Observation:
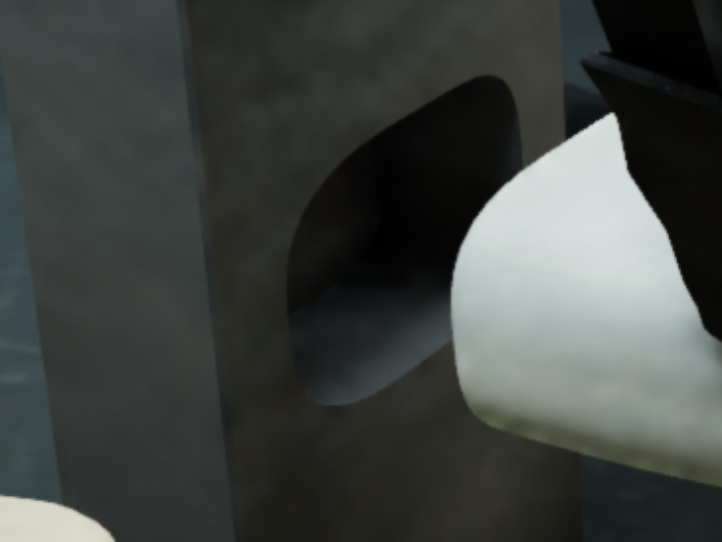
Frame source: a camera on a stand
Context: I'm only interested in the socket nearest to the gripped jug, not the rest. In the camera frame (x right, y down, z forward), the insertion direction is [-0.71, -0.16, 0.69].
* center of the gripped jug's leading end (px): x=560, y=263

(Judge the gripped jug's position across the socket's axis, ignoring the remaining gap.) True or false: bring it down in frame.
True
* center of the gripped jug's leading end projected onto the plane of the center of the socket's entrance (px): x=412, y=227

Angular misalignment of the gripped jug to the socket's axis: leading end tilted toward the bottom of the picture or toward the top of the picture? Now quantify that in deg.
down, 2°

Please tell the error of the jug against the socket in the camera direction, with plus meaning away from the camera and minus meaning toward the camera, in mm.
-0.7 mm
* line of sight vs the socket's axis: 58°
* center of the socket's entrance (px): x=412, y=242
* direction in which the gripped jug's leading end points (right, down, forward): [-0.69, -0.13, 0.71]

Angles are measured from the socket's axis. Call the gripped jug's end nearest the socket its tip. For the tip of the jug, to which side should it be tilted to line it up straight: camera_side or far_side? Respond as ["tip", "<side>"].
["tip", "camera_side"]
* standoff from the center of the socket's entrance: 18.7 mm
